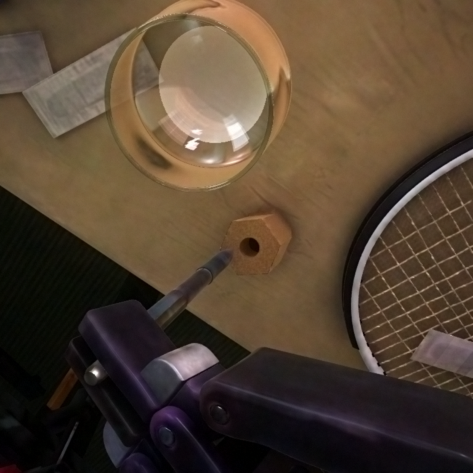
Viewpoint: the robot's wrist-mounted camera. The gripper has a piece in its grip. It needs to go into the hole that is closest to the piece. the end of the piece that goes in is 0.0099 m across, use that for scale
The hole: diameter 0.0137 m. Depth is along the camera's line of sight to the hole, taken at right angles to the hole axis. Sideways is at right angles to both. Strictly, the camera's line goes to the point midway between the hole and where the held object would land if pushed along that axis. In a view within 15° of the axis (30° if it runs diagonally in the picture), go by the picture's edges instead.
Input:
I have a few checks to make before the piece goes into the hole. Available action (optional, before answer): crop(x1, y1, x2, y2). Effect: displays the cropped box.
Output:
crop(180, 200, 280, 300)
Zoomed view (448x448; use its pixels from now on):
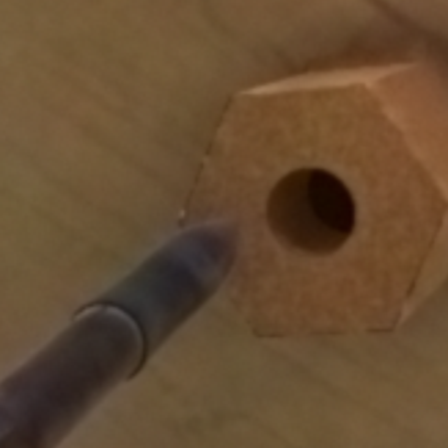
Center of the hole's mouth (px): (310, 213)
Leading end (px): (235, 225)
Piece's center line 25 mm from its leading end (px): (178, 277)
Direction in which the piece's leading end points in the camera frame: [0.28, -0.23, 0.93]
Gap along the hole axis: 16 mm
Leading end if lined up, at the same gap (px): (279, 230)
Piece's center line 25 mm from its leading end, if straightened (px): (174, 258)
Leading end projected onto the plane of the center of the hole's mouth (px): (268, 208)

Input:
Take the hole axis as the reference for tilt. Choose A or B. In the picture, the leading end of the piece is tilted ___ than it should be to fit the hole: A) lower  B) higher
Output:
B

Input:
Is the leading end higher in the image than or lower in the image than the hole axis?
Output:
Higher

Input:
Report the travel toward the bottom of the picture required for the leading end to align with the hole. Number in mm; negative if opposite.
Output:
4

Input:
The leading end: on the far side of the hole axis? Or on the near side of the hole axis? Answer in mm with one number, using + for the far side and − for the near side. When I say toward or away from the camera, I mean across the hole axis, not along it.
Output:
5

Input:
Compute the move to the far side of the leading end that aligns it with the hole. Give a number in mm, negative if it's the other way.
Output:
-5
